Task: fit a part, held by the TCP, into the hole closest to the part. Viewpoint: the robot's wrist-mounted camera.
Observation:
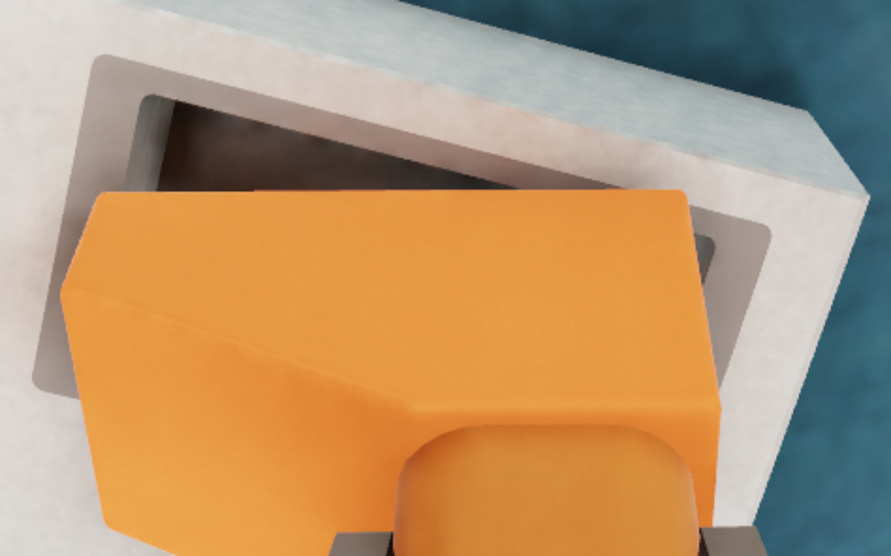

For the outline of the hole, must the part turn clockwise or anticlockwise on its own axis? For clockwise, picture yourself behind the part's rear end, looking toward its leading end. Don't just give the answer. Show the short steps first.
Across its leading end, its midline runs from [115, 313] to [681, 310]
Matched to the hole, that would run from [115, 248] to [666, 372]
So it's rolled about 16° anticlockwise
Answer: Clockwise

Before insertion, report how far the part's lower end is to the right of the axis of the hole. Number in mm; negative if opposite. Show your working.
Leading end at [399, 311], hole at [399, 308]
Gap along the axis ≈ 5.2 mm
Pushed straight in, it lands at [400, 295]
Its miss has a component of 0.1 px to the right
Scale that way ≈ 8.65 px/mm
Offset = 0.1 / 8.65 = 0.0 mm
Answer: 0.0

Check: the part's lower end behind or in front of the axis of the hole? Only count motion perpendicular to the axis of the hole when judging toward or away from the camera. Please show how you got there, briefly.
Leading end at [399, 311], hole at [399, 308]
Gap along the axis ≈ 5.2 mm
Pushed straight in, it lands at [400, 295]
Its miss has a component of 12.9 px toward the viewer
Scale that way ≈ 8.05 px/mm
Offset = 12.9 / 8.05 = 1.6 mm
Answer: In front

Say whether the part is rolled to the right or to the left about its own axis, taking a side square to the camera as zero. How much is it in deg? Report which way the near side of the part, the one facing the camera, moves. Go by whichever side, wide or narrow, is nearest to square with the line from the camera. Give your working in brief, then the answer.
Across its leading end, its midline runs from [115, 313] to [681, 310]
Square to the camera, that would run from [113, 284] to [677, 338]
So it's rolled about 7° to the left
Answer: Left, 7 degrees

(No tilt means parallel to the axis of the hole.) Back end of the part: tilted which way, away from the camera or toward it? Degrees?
Away from the camera, 14°

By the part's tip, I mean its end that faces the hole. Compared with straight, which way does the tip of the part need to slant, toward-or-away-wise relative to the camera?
Away from the camera
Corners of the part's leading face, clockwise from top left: [95, 190], [688, 187], [674, 421], [134, 425]
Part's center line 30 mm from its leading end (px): [382, 484]
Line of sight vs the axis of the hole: 21 degrees
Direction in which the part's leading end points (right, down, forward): [-0.01, -0.56, 0.83]
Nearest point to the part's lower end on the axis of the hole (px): [397, 324]
